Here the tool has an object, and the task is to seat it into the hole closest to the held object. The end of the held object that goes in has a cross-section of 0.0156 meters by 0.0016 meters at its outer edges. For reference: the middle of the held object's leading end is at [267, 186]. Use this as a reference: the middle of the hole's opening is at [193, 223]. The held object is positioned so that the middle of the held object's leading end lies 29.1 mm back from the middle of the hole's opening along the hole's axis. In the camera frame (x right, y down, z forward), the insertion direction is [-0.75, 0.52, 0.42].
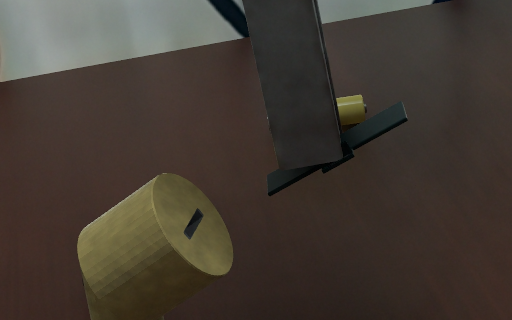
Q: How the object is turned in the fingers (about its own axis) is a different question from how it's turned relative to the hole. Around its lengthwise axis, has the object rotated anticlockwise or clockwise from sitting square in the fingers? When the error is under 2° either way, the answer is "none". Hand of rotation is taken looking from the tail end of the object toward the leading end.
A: Anticlockwise
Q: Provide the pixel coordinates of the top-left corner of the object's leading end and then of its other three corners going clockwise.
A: [266, 174], [268, 178], [269, 197], [267, 193]
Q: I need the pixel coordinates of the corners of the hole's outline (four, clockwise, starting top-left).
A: [197, 209], [202, 216], [190, 238], [184, 231]
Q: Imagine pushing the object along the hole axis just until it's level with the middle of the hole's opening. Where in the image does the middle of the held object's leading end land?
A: [205, 228]
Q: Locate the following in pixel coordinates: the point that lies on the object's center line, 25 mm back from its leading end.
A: [331, 151]
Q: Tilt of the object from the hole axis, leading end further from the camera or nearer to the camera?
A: Nearer
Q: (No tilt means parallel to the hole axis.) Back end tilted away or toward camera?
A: away
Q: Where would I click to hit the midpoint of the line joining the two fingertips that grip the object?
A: [310, 145]
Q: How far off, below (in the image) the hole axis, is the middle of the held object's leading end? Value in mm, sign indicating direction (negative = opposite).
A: 4
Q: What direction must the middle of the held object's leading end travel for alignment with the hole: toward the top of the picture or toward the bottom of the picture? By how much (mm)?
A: 4 mm up
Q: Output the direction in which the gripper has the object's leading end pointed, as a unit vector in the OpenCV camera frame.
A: [-0.86, 0.48, 0.19]
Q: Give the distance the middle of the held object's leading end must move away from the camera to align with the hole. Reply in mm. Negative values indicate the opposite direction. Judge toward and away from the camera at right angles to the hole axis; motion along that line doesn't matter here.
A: -5
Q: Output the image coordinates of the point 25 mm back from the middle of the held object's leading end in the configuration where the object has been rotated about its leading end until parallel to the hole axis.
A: [323, 148]
